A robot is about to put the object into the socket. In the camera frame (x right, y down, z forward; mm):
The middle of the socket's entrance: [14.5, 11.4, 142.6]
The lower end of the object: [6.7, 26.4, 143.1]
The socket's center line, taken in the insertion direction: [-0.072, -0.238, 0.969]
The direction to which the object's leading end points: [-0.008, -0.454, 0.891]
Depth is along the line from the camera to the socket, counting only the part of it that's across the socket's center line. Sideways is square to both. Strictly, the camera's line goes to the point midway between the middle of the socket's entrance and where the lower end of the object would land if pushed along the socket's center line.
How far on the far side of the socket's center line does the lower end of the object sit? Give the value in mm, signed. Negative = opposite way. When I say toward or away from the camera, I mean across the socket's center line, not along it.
10.8
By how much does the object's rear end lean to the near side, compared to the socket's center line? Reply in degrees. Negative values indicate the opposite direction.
-11.1
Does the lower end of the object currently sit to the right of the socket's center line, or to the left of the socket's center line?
left
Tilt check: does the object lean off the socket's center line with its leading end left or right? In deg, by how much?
8.1 degrees right
